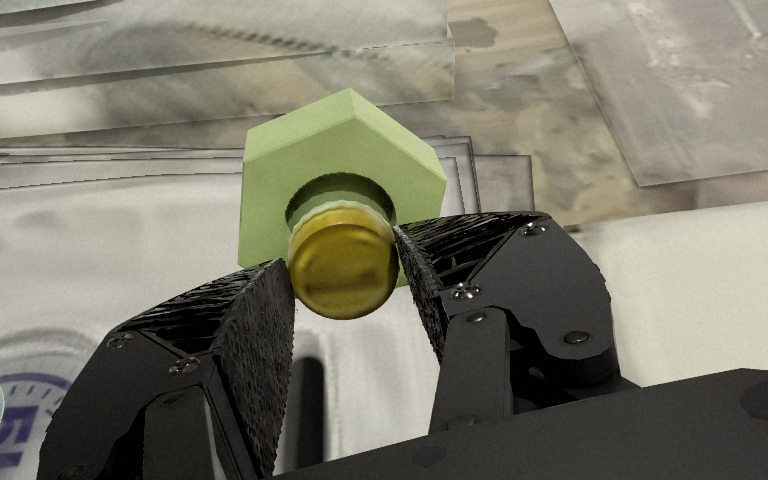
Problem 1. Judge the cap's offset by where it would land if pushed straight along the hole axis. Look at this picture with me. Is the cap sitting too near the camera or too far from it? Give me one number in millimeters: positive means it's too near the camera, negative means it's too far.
+1.6 mm
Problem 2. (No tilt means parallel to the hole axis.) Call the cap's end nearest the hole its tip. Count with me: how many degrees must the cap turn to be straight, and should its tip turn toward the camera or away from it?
6.2 degrees, toward the camera.
